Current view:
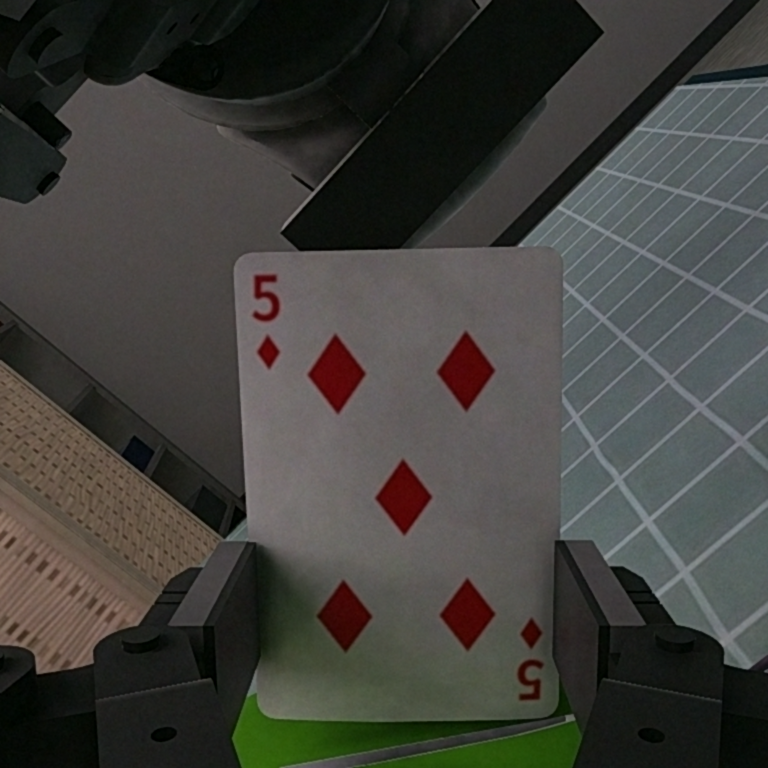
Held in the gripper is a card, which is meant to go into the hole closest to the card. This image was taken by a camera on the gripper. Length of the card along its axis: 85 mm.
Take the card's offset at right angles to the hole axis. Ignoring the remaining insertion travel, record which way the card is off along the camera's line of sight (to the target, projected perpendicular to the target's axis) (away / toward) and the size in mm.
Away, 2 mm
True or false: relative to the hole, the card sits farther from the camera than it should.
True
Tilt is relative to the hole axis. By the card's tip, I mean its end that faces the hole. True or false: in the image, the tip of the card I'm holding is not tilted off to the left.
False
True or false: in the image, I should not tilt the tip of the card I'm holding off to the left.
True
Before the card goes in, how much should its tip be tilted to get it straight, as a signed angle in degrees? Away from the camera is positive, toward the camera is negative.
-2°
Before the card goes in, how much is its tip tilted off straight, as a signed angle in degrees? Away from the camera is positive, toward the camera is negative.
+2°
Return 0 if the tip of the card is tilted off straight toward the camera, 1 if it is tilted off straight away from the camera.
1
